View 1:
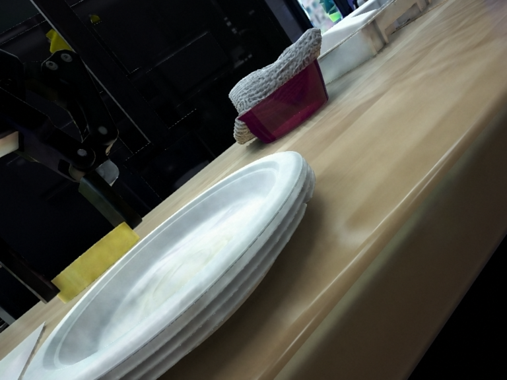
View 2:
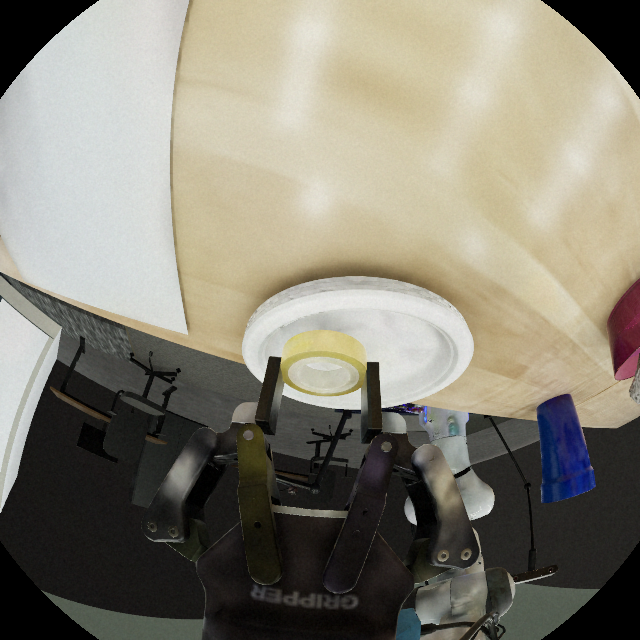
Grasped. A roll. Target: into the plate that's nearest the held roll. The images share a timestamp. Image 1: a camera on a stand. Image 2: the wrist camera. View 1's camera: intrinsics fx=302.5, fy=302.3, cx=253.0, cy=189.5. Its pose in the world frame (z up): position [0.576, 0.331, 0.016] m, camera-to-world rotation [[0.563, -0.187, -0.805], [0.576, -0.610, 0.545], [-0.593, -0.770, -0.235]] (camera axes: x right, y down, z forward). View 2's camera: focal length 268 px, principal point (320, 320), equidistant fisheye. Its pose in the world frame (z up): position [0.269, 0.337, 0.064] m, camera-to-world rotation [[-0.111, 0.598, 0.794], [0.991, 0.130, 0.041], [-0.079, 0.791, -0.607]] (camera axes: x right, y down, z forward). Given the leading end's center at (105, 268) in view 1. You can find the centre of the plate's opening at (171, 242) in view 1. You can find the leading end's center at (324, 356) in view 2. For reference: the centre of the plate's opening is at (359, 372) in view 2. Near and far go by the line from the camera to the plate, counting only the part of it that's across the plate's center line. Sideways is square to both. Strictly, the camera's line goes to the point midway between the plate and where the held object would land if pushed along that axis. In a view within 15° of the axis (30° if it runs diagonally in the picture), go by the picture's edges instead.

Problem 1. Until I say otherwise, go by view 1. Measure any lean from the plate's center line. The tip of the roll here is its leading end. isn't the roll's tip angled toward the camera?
yes

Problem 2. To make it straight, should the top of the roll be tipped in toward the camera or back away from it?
It should be tipped 5 degrees in toward the camera.

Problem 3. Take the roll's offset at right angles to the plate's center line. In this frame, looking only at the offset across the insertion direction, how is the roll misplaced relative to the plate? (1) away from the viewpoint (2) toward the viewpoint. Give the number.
1

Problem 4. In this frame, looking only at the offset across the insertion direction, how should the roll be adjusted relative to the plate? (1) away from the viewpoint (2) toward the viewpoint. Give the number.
2
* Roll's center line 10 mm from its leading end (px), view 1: (91, 255)
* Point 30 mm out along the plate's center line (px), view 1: (130, 196)
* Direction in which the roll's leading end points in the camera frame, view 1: [0.64, 0.75, 0.16]
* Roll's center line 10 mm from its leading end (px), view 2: (323, 372)
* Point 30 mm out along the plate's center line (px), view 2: (358, 416)
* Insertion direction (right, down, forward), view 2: [0.08, -0.79, 0.61]
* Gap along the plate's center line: 0.81 cm
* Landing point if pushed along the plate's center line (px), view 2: (325, 344)
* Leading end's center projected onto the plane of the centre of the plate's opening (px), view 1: (116, 279)

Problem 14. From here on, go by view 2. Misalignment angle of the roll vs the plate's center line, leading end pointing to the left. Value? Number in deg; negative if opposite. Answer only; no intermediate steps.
1
